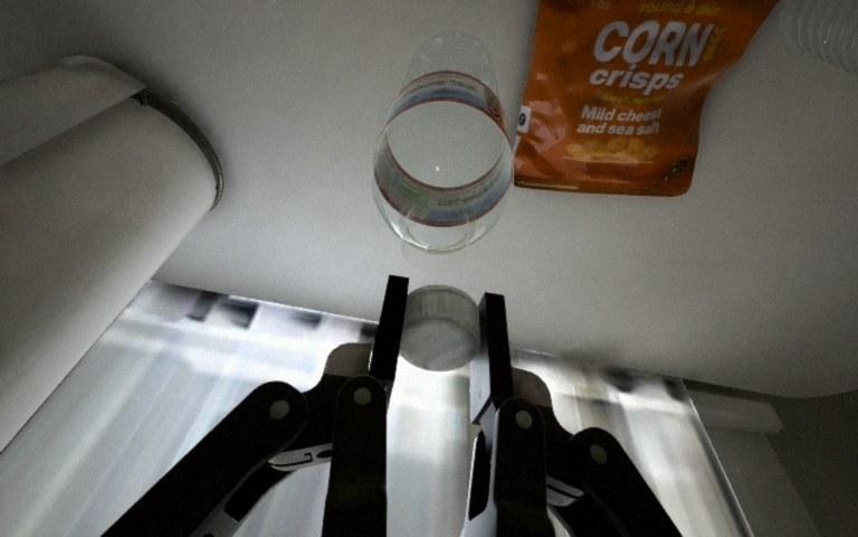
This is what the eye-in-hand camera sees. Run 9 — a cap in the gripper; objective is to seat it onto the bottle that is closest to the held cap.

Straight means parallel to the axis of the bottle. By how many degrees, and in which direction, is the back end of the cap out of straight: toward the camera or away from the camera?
6°, toward the camera
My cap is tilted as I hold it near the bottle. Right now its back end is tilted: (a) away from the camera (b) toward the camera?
b
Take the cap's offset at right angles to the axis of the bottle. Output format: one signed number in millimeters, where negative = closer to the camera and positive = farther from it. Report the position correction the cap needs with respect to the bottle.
-15.5
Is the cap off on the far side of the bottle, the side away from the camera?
Yes
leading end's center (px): (439, 315)
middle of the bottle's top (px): (437, 226)
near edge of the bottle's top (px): (439, 193)
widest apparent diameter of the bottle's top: 77 px
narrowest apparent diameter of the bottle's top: 61 px
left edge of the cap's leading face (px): (399, 312)
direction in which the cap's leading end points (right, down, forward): [0.05, -0.62, 0.79]
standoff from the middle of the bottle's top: 30.6 mm
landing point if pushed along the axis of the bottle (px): (443, 257)
